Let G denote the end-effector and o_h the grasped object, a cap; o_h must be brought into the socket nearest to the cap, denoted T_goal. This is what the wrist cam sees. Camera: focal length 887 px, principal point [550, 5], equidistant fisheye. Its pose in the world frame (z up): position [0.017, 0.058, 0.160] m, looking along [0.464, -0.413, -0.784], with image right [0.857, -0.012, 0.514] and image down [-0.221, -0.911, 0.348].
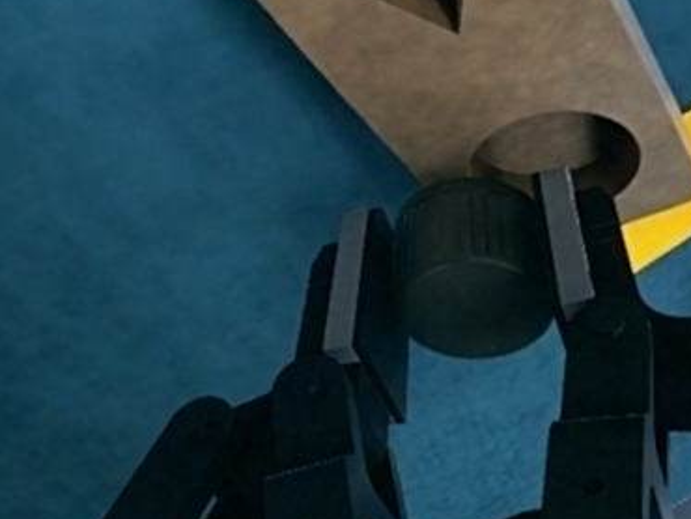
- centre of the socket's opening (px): [555, 169]
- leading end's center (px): [471, 235]
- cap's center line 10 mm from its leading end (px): [473, 274]
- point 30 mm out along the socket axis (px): [578, 300]
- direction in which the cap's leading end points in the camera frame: [-0.10, -0.53, 0.84]
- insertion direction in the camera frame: [-0.13, -0.68, 0.72]
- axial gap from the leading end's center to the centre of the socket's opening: 12.2 mm
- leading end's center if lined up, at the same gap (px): [564, 219]
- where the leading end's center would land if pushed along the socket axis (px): [466, 183]

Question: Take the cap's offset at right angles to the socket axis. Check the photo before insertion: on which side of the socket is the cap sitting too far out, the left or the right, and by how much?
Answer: The left, 17.9 mm

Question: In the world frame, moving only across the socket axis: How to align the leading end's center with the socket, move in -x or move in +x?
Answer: +x

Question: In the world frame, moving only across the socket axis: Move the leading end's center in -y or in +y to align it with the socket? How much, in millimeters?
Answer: 2.4 mm +y

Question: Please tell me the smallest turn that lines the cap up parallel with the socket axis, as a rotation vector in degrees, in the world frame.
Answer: [10, 2, 5]

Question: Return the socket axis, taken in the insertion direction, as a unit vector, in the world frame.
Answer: [0.37, 0.32, -0.87]

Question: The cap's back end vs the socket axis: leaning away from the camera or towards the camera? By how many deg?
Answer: 11° towards

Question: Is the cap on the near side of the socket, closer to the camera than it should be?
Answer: No

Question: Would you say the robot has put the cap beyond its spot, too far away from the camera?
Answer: Yes
